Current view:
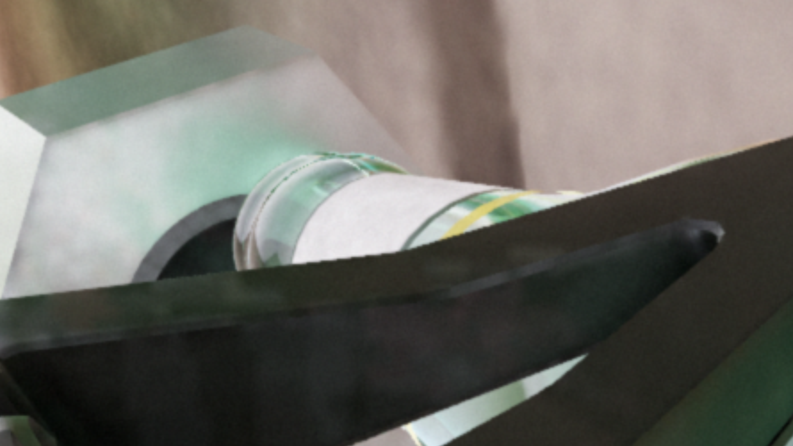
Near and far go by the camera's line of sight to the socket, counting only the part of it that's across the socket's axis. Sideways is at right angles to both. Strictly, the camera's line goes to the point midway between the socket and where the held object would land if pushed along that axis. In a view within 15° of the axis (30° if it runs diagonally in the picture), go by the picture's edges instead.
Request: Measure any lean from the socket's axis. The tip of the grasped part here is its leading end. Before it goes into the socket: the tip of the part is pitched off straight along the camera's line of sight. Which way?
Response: Away from the lens
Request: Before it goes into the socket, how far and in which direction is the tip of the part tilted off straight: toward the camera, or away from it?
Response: 5° away from the camera
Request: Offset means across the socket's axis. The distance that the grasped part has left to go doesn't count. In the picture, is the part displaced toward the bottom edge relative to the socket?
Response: No
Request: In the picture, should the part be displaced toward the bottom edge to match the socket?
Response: Yes
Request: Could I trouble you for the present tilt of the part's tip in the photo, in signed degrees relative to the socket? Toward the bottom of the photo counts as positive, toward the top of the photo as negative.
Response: +2°
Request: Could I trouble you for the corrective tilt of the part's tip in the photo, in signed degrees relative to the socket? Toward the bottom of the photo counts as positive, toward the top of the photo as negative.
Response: -2°
